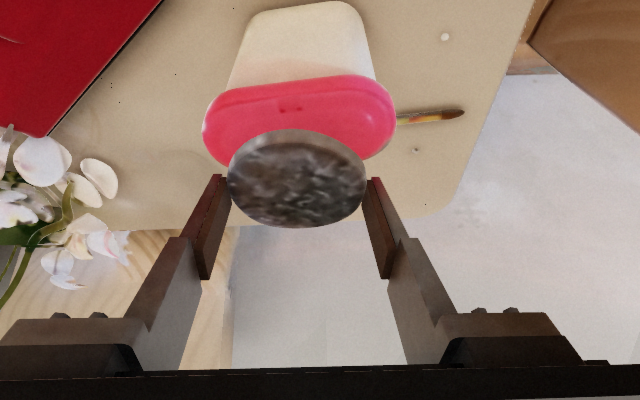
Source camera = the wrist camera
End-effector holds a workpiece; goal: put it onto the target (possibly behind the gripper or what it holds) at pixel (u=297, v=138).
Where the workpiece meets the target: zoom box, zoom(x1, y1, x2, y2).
zoom(140, 0, 470, 330)
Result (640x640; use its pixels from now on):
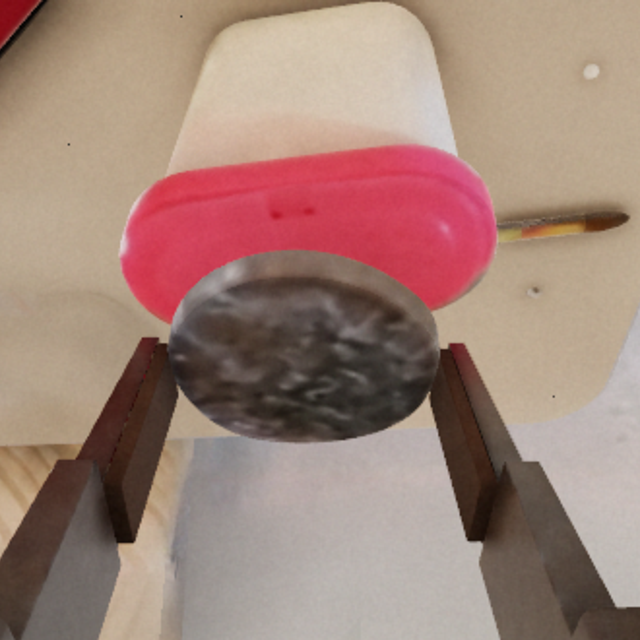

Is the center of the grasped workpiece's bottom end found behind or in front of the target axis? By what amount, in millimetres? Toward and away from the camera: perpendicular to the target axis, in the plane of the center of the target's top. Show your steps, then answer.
Leading end at (303, 350), target at (304, 268)
Gap along the axis ≈ 29.9 mm
Pushed straight on, it lands at (306, 267)
Its miss has a component of 0.8 px toward the viewer
Scale that way ≈ 2.87 px/mm
Offset = 0.8 / 2.87 = 0.3 mm
Final answer: 0.3 mm in front

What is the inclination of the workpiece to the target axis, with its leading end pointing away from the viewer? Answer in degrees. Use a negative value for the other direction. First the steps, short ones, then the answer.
If it were straight, the workpiece would be seen about 48° from end-on
It's seen about 53° from end-on
Its back end leans 53 - 48 = 5° away from the viewer, so its leading end points toward the viewer
Final answer: -5

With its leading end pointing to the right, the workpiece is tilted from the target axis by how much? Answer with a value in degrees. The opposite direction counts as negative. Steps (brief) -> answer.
Leading end at (303, 350)
10 mm back along its center line: (302, 384)
If it were straight, that would be at (301, 382)
The difference has a component of 0.7 px to the right
At about 4.37 px/mm, that's 0.7 / 4.37 = 0.2 mm
Its back end leans asin(0.2 / 10) = 1° that way, so its leading end points to the left
Final answer: -1
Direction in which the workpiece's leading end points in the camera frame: [-0.02, -0.83, 0.56]
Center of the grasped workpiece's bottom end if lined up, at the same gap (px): (301, 350)
